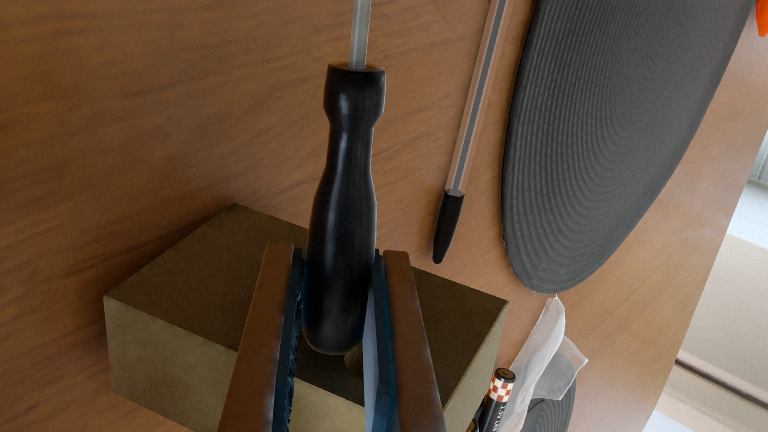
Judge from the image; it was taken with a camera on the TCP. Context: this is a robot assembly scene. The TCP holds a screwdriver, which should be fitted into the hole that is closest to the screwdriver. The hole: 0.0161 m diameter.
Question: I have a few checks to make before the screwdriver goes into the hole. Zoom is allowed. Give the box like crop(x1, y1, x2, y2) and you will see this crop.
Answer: crop(80, 30, 480, 430)
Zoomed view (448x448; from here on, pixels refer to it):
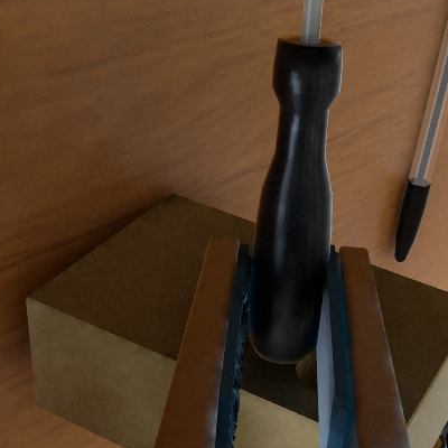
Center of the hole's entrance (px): (334, 370)
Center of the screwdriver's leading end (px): (282, 353)
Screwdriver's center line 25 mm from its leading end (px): (292, 245)
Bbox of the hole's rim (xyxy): [296, 345, 372, 397]
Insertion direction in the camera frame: [-0.11, 0.85, 0.52]
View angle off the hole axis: 48°
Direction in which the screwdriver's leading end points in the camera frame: [-0.10, 0.92, 0.37]
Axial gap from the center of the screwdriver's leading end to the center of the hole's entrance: 2.8 mm
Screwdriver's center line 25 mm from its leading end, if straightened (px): (291, 255)
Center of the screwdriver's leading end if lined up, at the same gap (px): (335, 360)
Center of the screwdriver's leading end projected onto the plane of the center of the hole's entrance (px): (281, 363)
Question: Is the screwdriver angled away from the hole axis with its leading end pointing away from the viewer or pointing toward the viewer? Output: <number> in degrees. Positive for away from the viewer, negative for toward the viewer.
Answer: -9
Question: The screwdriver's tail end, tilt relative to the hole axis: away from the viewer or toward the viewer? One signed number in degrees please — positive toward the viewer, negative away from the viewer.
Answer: -9
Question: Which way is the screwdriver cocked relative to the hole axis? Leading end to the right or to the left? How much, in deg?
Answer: 1° right
